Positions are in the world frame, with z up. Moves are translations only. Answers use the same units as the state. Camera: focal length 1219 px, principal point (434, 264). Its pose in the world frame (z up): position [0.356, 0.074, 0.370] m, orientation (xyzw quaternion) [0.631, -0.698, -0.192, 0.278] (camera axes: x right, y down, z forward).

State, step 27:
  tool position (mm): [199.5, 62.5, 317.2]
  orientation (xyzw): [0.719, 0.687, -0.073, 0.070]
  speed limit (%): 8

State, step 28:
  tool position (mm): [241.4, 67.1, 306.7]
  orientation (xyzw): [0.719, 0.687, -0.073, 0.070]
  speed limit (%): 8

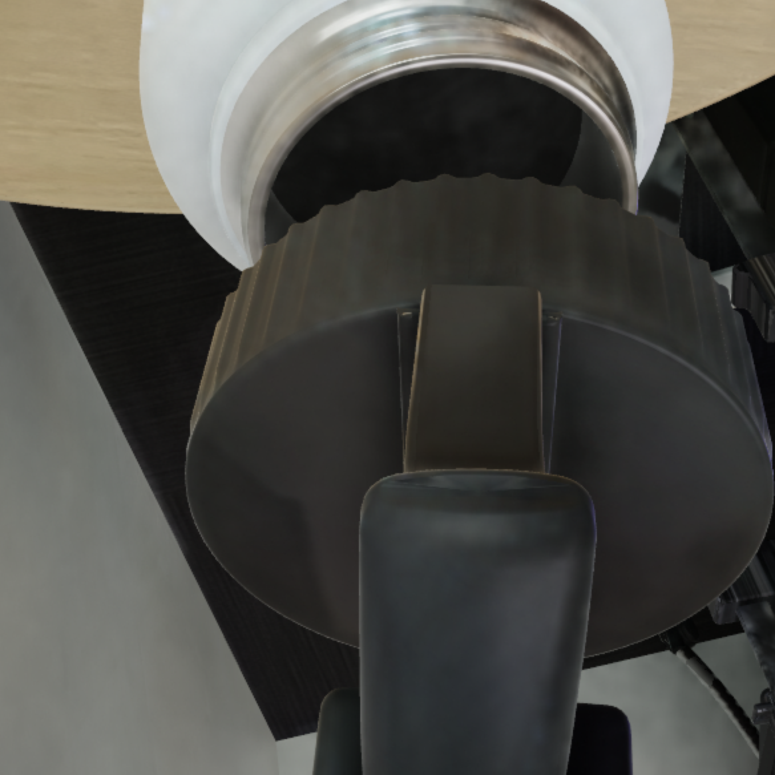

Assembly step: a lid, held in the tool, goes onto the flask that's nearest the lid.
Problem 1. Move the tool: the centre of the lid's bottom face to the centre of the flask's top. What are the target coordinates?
[243.7, 66.5, 276.8]

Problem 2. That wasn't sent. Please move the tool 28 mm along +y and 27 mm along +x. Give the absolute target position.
[268.4, 95.1, 306.7]
